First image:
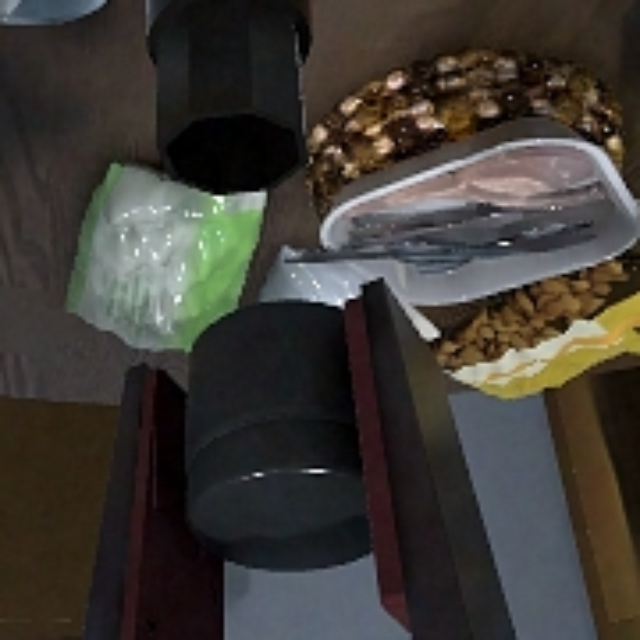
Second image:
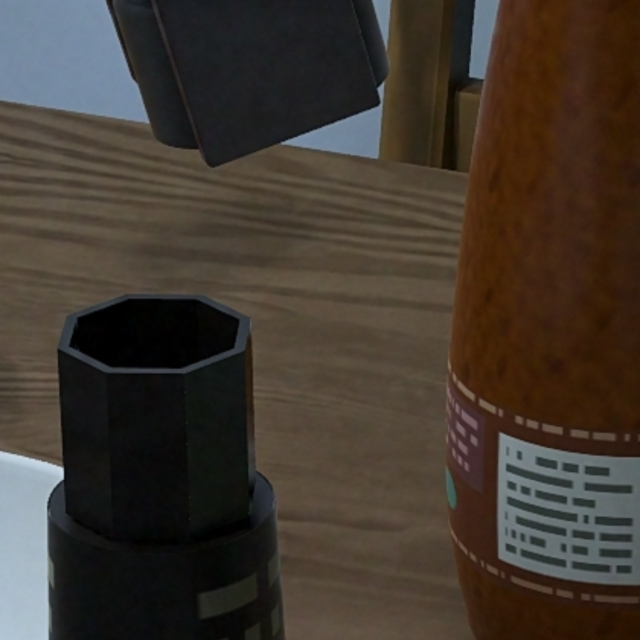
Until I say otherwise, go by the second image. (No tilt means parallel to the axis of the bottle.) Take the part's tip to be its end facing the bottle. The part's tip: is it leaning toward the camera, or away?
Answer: toward

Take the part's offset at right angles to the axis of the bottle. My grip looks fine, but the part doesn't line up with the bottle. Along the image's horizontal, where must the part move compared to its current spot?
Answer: To the left of it.

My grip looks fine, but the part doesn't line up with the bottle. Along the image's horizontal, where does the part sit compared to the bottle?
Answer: To the right of it.

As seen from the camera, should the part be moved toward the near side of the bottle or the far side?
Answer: near

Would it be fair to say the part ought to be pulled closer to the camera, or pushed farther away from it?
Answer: pulled

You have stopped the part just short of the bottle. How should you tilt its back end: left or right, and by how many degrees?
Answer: Right, 15°

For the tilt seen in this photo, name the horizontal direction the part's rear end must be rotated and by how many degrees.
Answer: Right, 15°
